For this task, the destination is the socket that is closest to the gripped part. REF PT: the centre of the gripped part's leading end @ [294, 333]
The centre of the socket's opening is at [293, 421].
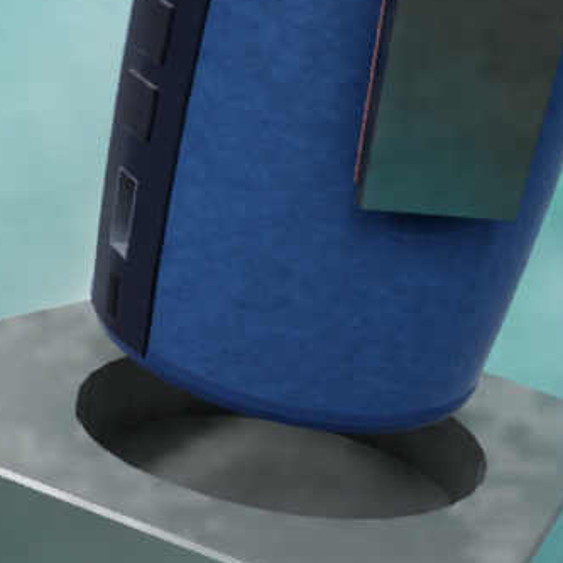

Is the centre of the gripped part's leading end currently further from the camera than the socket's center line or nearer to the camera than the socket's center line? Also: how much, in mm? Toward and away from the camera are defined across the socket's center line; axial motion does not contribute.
further, 11 mm

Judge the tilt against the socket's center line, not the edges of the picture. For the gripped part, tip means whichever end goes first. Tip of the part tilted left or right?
Left

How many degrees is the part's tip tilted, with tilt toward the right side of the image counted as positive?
-3°

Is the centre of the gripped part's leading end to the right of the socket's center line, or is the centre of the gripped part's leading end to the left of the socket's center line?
left

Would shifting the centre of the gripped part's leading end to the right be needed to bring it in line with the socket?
yes

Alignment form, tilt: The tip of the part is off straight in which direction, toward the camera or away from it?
The tip is off straight by 8° away from the camera.

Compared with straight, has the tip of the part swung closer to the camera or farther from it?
farther

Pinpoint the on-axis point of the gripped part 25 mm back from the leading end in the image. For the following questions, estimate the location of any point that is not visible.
[326, 216]

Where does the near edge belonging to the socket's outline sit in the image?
[275, 513]

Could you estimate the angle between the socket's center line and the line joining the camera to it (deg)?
67°

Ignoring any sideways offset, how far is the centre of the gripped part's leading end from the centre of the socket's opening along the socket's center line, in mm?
14 mm

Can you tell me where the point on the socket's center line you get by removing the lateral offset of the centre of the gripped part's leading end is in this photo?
[307, 353]

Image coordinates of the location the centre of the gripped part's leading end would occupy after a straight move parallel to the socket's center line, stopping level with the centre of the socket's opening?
[281, 397]
